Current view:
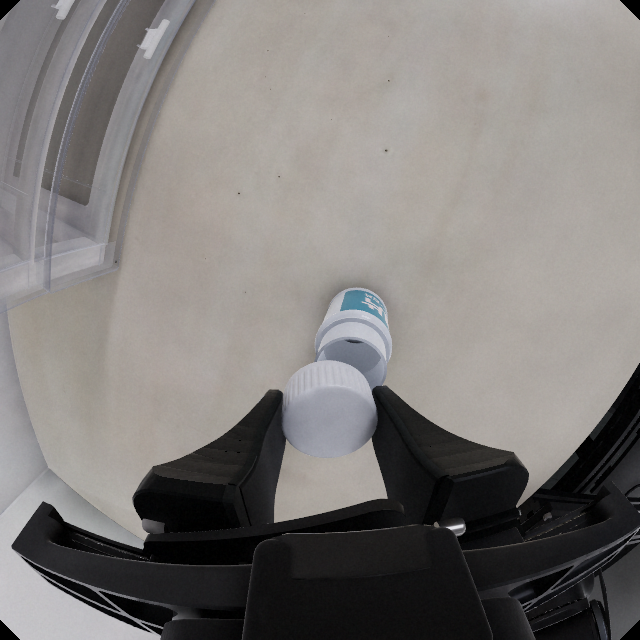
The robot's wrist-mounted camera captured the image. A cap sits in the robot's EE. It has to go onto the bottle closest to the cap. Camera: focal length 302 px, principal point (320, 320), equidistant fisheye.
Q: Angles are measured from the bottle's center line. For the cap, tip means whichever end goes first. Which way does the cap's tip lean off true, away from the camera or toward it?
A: Away

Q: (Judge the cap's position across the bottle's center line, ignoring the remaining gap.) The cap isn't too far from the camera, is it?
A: Yes, it is.

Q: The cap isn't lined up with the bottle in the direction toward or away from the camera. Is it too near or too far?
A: Too far

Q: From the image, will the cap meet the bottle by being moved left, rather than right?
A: No

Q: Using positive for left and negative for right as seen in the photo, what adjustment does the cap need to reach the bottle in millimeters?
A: -7.1 mm

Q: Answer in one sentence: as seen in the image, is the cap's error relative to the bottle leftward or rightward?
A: Its error is leftward.

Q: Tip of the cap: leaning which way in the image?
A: Left

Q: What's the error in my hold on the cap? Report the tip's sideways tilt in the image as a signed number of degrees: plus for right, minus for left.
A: -11°

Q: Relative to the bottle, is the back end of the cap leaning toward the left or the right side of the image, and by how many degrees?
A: Toward the right side, 11 degrees
